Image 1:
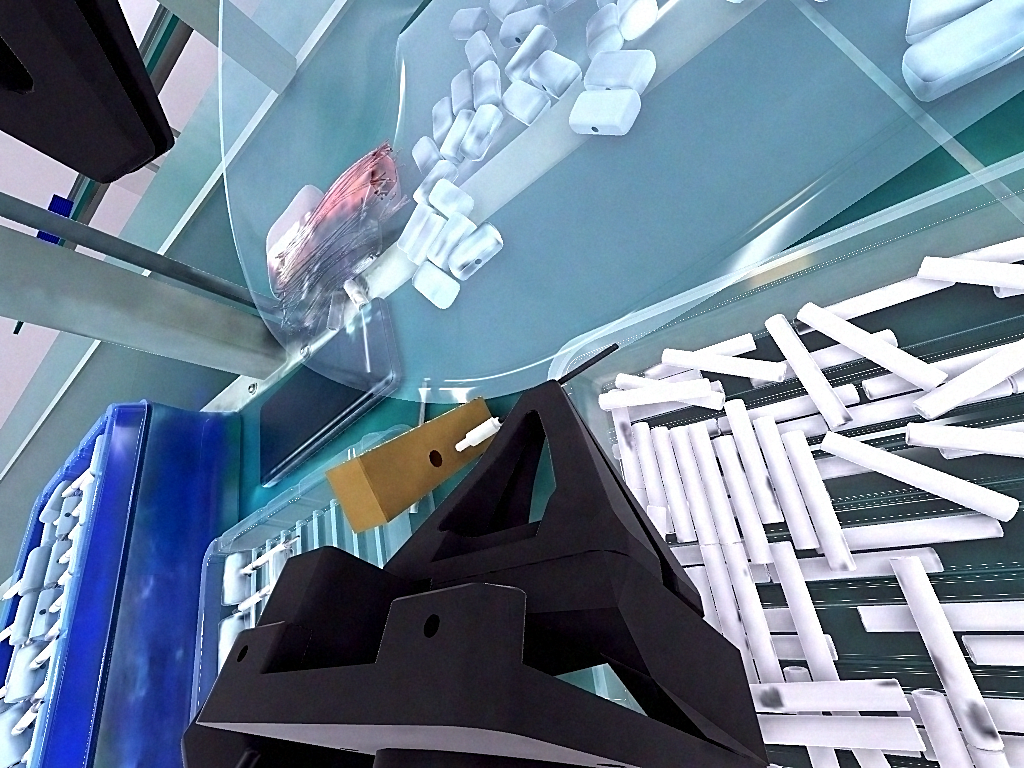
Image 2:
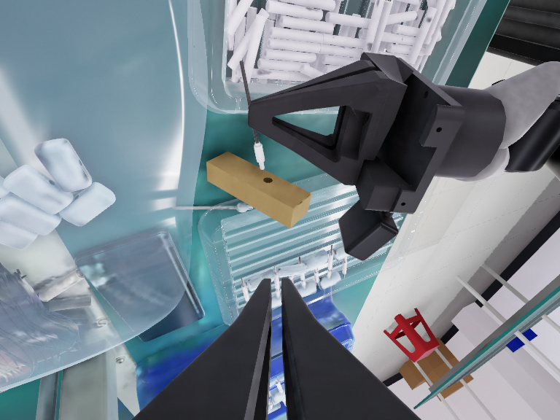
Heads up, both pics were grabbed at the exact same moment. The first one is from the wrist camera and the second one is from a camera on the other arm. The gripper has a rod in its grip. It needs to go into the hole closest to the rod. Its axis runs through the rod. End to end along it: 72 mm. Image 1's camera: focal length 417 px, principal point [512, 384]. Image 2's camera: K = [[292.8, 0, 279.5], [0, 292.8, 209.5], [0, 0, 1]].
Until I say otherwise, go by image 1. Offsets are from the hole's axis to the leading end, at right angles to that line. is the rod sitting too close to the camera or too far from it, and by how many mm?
too far from the camera, 5.9 mm
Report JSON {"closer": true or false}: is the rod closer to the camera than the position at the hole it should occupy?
{"closer": false}
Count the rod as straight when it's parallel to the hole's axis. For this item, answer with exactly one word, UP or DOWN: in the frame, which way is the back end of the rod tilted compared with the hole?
UP
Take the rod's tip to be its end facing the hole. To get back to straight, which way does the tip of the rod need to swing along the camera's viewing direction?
Away from the camera
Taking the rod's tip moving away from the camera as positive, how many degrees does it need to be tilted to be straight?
10.0°
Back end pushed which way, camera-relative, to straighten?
Toward the camera.
